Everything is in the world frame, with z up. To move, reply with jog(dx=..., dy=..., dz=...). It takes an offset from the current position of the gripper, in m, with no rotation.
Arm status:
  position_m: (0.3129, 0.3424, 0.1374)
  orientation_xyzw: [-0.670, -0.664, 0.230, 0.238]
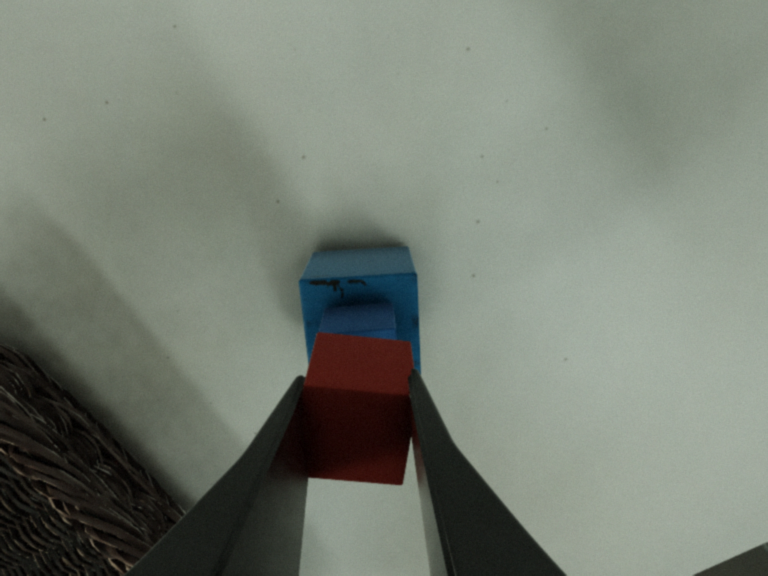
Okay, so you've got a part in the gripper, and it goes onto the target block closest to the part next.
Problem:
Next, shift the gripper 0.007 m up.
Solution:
jog(dx=0.0000, dy=0.0000, dz=0.0070)
